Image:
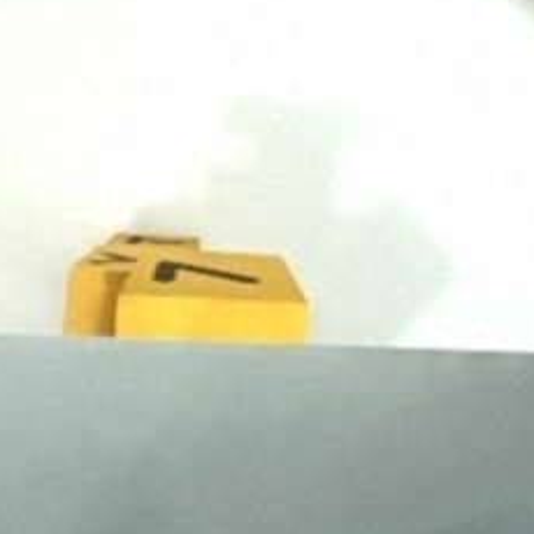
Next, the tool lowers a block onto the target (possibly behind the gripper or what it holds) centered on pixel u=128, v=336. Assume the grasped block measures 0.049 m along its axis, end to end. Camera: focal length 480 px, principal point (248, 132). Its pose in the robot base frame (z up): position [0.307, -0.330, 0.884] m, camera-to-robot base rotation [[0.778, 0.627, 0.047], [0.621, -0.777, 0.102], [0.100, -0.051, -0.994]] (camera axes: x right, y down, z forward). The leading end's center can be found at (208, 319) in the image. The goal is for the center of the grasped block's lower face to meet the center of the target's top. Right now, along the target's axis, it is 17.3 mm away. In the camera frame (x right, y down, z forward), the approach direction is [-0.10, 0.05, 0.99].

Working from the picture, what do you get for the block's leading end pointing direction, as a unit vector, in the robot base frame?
[-0.02, 0.05, -1.00]

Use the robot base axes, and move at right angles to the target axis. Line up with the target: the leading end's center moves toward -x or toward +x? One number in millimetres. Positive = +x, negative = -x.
-17.0

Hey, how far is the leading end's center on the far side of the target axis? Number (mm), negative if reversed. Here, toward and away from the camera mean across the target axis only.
-16.5

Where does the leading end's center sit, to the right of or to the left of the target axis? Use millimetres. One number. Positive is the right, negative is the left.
28.1

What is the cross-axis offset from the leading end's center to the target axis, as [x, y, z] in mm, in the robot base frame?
[-17.0, -27.8, 0.0]
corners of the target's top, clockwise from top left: (69, 267), (198, 275), (186, 405), (54, 400)
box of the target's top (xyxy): [54, 267, 198, 405]
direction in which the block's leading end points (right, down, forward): [-0.08, 0.00, 1.00]
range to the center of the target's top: 20.6 cm
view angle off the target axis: 21°
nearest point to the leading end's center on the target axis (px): (120, 355)
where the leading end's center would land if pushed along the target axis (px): (207, 305)
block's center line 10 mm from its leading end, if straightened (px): (209, 329)
